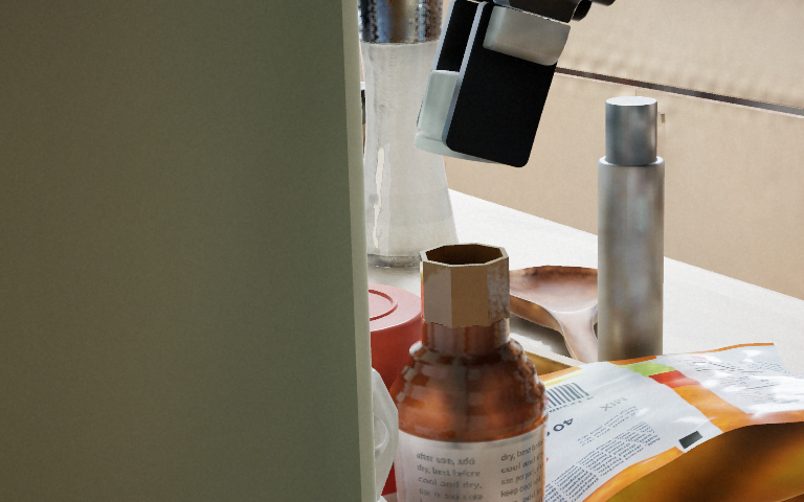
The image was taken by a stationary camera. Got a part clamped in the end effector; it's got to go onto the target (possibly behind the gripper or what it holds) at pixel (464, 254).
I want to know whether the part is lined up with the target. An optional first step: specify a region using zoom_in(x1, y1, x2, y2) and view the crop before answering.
zoom_in(360, 100, 580, 320)
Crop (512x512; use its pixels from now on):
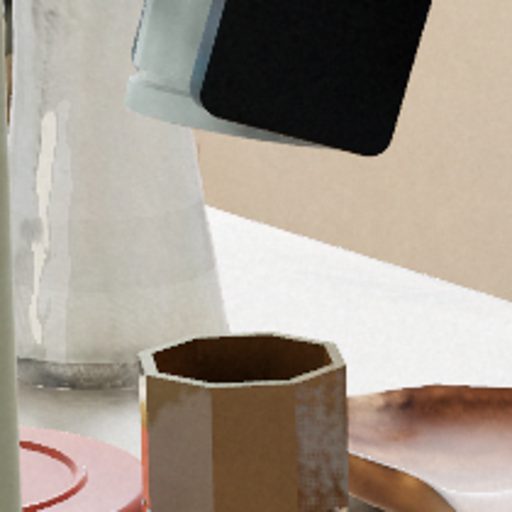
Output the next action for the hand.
Tilt the part's rear end 10 degrees left and 7 degrees towards the camera, pivoting on its lower end. Move the part 2.1 mm left. Then guide it straight on.
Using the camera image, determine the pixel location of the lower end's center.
(255, 127)
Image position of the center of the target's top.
(242, 358)
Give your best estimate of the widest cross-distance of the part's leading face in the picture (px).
266
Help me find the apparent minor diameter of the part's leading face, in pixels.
24
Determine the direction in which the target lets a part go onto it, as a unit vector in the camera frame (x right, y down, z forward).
[0.03, 0.96, 0.26]
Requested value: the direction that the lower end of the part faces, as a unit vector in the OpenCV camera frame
[-0.16, 0.98, 0.15]
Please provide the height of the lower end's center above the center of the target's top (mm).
26.5
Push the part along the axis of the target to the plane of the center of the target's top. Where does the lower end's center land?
(260, 358)
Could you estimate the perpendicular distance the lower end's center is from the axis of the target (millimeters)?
2.1
